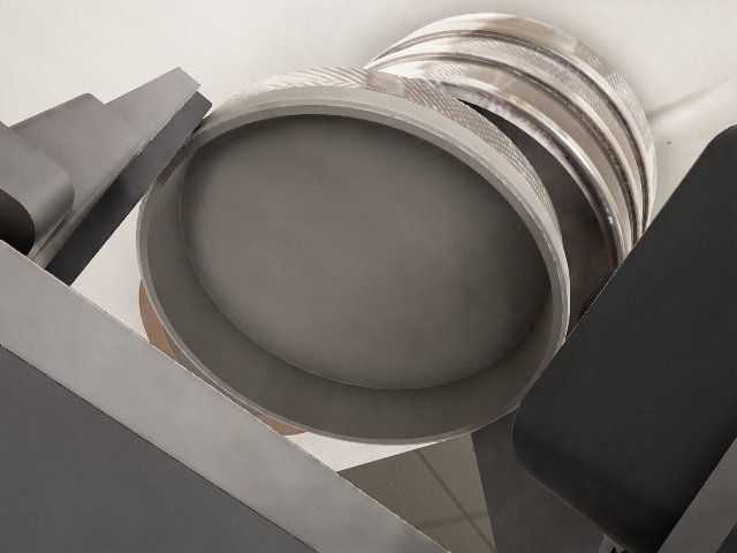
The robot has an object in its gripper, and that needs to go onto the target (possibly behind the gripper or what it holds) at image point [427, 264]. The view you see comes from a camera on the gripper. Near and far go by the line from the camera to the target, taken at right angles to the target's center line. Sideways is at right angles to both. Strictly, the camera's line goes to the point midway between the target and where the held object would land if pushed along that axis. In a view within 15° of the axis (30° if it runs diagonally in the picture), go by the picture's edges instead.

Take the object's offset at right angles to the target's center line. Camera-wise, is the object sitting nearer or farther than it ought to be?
nearer

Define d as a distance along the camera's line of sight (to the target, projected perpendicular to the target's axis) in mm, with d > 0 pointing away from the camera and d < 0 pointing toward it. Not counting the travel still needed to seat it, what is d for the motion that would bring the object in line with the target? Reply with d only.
1.5

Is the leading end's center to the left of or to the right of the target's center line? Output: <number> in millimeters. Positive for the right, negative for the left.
-10.2

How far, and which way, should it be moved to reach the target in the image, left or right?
10.2 mm right

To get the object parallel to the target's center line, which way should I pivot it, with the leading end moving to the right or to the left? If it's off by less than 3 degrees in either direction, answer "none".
right

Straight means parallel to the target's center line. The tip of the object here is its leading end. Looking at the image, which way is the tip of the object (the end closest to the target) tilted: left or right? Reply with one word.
left

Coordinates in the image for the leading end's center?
x=361, y=253

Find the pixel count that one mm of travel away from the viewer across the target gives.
4.4

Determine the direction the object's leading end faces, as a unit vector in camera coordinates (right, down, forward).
[0.21, -0.62, 0.76]

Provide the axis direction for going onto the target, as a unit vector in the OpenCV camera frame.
[0.42, -0.51, 0.75]

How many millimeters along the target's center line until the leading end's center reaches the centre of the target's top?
10.6 mm

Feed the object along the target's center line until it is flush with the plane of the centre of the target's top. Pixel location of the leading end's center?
x=386, y=224

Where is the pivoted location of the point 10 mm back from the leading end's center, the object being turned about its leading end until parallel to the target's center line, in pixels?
x=334, y=283
